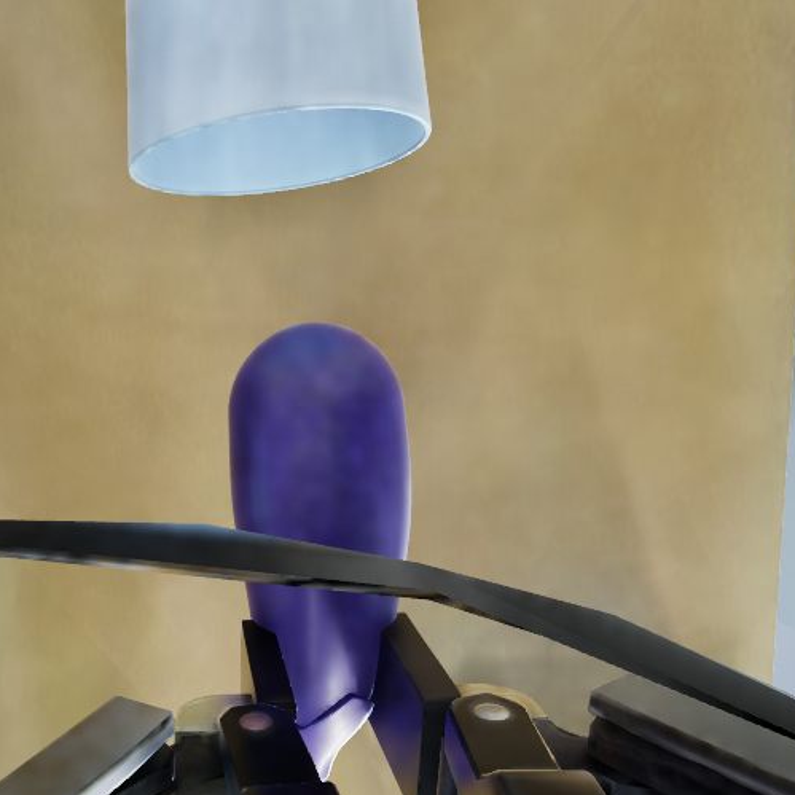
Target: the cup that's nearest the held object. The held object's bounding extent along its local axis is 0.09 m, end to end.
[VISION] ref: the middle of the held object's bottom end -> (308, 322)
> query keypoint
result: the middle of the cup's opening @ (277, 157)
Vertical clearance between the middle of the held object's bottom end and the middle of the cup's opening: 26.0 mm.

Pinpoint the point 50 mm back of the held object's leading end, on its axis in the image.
(322, 606)
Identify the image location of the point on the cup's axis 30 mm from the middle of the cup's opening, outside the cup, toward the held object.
(289, 349)
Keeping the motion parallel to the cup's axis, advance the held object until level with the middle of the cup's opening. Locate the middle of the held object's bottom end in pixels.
(298, 153)
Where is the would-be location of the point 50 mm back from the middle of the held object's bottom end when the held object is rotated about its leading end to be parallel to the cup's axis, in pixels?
(324, 611)
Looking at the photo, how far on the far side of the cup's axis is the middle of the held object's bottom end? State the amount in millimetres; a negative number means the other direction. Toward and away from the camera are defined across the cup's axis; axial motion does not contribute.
-0.4
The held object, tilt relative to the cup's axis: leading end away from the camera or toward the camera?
toward
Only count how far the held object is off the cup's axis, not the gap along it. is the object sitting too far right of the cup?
yes
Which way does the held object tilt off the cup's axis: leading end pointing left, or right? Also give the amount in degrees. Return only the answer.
right, 0.4 deg
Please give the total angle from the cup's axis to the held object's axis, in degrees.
4.4 deg
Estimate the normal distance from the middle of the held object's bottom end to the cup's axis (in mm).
3.5 mm
